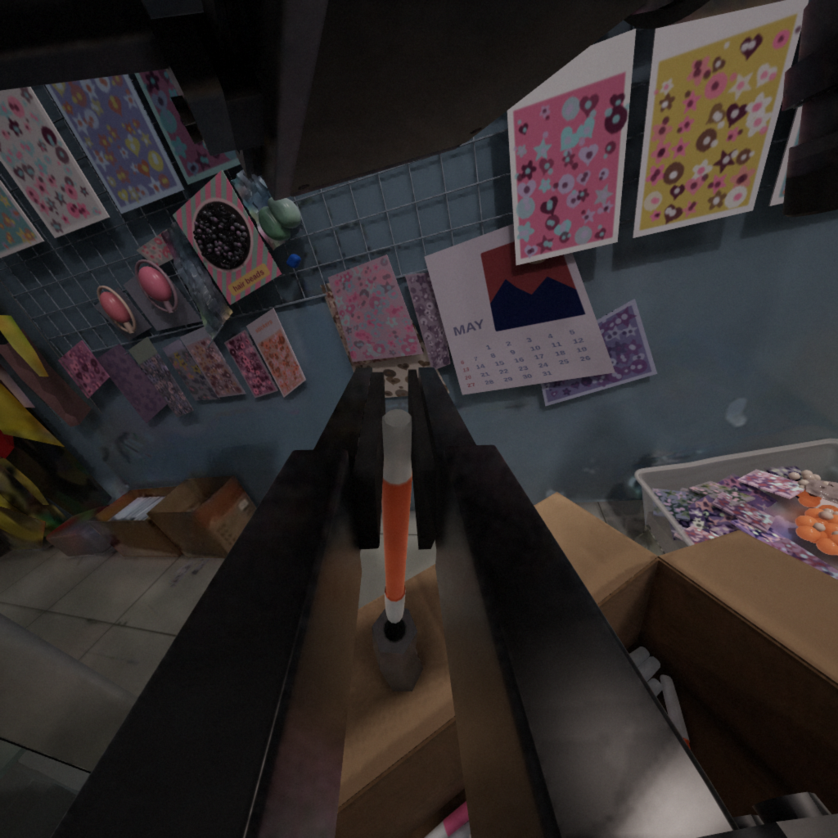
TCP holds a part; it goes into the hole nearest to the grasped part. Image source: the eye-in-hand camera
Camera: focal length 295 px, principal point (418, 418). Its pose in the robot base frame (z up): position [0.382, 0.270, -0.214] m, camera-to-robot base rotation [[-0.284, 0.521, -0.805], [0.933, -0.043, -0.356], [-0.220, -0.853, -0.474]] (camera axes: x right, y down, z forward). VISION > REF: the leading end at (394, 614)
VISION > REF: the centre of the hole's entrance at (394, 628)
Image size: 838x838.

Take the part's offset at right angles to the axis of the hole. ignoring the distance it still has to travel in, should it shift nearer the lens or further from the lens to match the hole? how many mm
further from the lens, 2.5 mm
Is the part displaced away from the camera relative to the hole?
No
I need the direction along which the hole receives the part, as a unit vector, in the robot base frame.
[0.00, -0.29, -0.96]
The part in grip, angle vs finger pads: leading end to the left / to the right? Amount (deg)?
1 degree left
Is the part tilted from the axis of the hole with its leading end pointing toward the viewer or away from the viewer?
Away
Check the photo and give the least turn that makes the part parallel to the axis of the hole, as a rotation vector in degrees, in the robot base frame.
[2, -8, 3]
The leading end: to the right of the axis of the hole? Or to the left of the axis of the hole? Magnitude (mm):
0.3 mm left
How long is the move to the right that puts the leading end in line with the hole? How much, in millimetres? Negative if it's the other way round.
0.3
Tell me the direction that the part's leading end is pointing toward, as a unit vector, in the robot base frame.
[-0.15, -0.33, -0.93]
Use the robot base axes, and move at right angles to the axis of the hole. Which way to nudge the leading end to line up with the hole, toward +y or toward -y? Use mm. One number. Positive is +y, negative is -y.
-0.5
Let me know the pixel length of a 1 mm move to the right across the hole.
1.7
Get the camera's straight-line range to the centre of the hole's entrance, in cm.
21.7 cm
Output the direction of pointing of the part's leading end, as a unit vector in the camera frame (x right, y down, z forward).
[-0.06, 0.73, 0.68]
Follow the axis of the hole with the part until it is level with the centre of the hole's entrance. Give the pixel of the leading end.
(394, 633)
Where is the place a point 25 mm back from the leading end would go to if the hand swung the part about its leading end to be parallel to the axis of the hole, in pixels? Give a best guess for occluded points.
(395, 591)
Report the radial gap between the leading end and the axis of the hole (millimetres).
2.6
